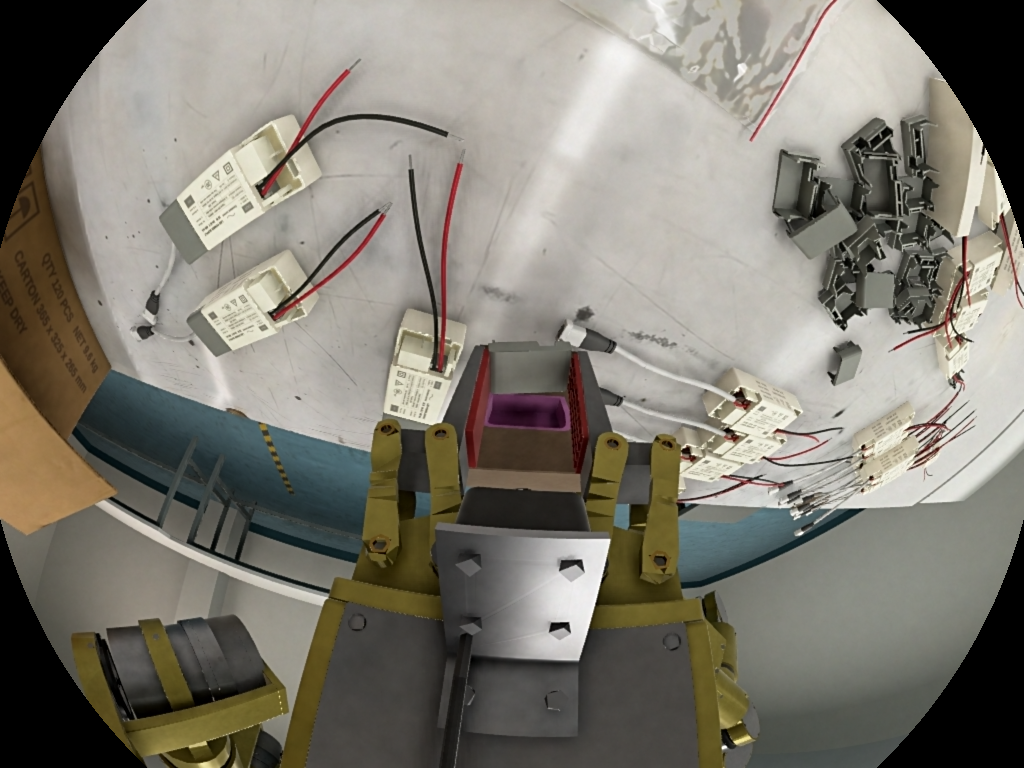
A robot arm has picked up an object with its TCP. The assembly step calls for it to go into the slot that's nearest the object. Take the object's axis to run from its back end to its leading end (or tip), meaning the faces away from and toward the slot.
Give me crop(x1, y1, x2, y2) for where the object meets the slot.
crop(460, 310, 600, 450)
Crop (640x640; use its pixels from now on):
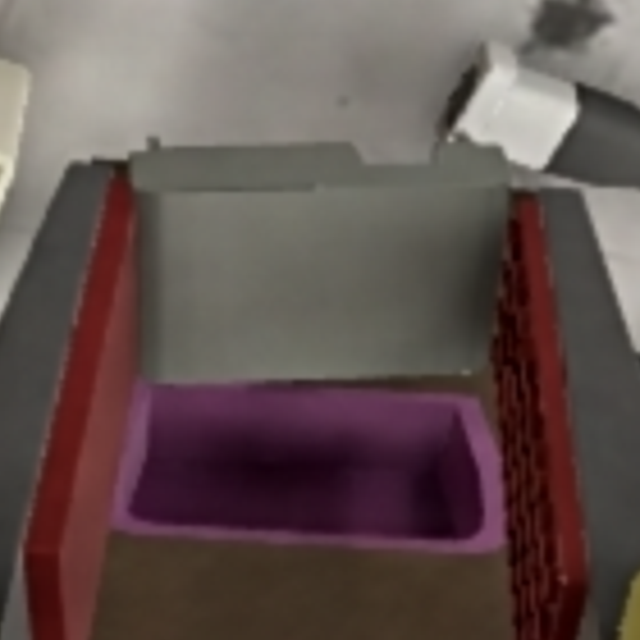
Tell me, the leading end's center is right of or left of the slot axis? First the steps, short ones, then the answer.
Leading end at (308, 334), slot at (304, 461)
Gap along the axis ≈ 23.1 mm
Pushed straight in, it lands at (288, 458)
Its miss has a component of 16.6 px left
Scale that way ≈ 8.05 px/mm
Offset = 16.6 / 8.05 = 2.1 mm
So: Left
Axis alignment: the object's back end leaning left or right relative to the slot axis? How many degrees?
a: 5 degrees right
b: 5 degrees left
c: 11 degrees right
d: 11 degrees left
b
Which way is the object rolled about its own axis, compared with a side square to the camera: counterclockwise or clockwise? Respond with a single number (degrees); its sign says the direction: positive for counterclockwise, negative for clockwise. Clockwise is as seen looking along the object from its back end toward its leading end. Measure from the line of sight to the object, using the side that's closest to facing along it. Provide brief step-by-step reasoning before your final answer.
Across its leading end, its midline runs from (132, 340) to (480, 328)
Square to the camera, that would run from (133, 325) to (483, 343)
So it's rolled about 8° counterclockwise
So: 8
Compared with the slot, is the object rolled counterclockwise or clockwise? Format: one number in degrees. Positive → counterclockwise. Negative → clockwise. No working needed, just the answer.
5
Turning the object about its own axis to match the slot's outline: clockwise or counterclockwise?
Clockwise
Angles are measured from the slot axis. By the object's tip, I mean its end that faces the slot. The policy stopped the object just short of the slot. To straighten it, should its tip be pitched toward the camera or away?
Its tip should be pitched away from the camera.
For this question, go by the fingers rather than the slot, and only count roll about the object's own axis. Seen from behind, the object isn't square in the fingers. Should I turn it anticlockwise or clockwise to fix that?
clockwise
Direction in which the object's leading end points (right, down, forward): [-0.02, 0.81, 0.59]
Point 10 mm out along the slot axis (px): (313, 410)
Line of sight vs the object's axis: 54 degrees
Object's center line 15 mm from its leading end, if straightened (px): (322, 241)
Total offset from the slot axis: 2.1 mm
